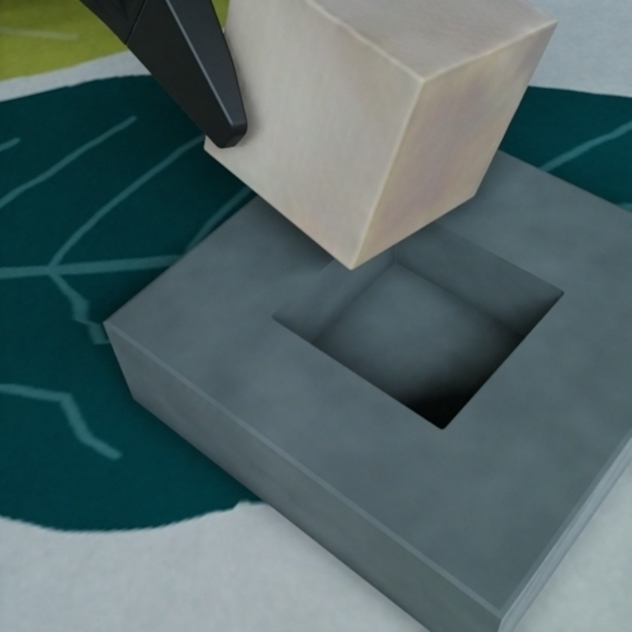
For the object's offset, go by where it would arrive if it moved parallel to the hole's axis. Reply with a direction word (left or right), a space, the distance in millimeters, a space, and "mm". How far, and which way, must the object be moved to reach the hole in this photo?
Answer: right 18.6 mm
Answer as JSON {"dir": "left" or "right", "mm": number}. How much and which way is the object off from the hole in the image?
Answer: {"dir": "left", "mm": 18.6}
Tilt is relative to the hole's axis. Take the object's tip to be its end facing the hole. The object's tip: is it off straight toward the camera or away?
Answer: Toward, by 4.9°.
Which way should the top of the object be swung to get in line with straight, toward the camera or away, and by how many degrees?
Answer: Toward the camera, 4.9°
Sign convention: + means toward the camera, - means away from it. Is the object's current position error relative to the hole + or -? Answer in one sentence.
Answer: The error is -.
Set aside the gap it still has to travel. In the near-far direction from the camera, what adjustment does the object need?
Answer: Move it nearer the camera.
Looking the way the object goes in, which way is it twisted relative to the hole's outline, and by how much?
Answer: Clockwise, 3.1°
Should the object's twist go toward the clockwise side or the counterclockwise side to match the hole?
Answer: counterclockwise
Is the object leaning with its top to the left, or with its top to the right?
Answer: Top to the right
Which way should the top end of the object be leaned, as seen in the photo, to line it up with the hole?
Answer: Left
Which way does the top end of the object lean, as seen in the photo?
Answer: Right
